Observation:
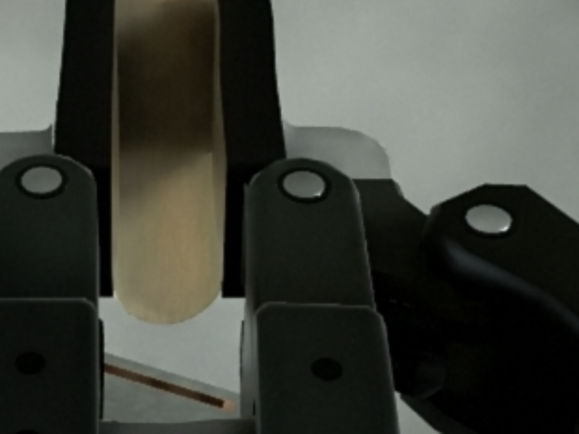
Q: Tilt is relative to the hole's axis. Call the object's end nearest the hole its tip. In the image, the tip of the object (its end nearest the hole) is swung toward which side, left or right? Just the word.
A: right
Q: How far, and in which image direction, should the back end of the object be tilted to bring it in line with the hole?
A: 13° to the right
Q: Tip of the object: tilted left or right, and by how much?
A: Right by 13°
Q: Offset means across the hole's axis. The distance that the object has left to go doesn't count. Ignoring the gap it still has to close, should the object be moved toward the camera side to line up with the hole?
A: Yes
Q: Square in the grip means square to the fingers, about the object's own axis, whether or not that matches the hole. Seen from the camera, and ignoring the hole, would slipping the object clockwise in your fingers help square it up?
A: Yes
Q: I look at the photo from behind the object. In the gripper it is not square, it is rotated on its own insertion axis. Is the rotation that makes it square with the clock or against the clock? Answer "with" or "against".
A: with
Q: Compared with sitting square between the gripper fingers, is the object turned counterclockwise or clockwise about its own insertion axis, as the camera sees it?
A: Counterclockwise
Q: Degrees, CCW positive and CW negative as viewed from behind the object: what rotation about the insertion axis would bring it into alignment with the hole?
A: -24°
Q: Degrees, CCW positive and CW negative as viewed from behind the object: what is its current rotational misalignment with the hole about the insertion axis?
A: 24°
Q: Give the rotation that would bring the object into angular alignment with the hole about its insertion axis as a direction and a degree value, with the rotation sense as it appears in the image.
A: clockwise 24 deg
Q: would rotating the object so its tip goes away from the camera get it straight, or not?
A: no
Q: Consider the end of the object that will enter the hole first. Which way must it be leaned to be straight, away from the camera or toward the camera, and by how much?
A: Toward the camera, 6°
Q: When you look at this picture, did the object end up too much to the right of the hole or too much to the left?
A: left
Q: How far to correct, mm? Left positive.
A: -1 mm
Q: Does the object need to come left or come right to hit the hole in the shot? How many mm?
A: Right, 1 mm
